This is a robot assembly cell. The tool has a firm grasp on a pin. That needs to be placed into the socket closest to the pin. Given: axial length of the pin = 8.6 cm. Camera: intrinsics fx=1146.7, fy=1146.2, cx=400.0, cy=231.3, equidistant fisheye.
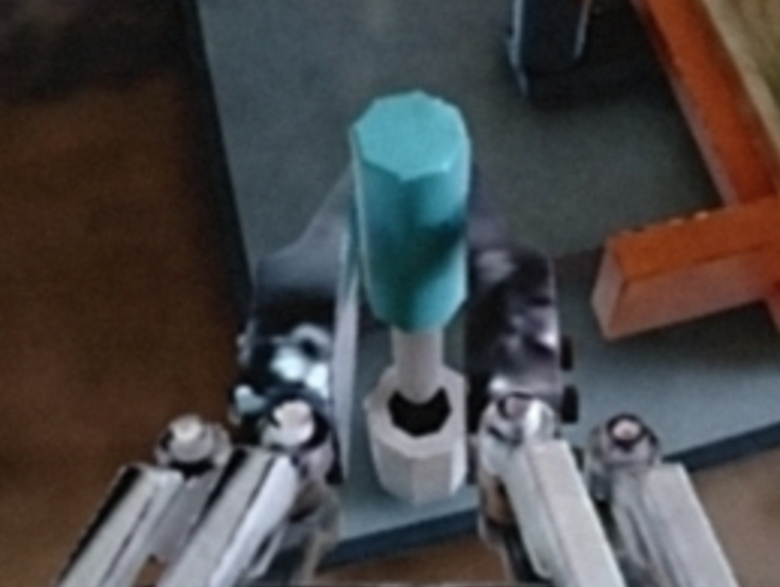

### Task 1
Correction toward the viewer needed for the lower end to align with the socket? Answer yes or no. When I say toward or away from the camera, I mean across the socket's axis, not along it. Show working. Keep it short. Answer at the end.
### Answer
Lower end at (418, 393), socket at (419, 407)
Gap along the axis ≈ 1.7 mm
Pushed straight in, it lands at (418, 396)
Its miss has a component of 11.2 px away from the viewer
Scale that way ≈ 4.32 px/mm
Offset = 11.2 / 4.32 = 2.6 mm
Answer: yes
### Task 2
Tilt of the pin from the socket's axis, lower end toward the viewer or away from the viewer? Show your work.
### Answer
If it were straight, the pin would be seen about 21° from end-on
It's seen about 27° from end-on
Its top leans 27 - 21 = 6° away from the viewer, so its lower end points toward the viewer
Answer: toward
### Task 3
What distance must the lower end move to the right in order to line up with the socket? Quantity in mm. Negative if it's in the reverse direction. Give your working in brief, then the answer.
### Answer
Lower end at (418, 393), socket at (419, 407)
Gap along the axis ≈ 1.7 mm
Pushed straight in, it lands at (418, 396)
Its miss has a component of 0.4 px to the left
Scale that way ≈ 4.65 px/mm
Offset = 0.4 / 4.65 = 0.1 mm
Answer: +0.1
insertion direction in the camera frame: [0.03, 0.49, 0.87]
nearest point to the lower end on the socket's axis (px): (419, 405)
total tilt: 6°
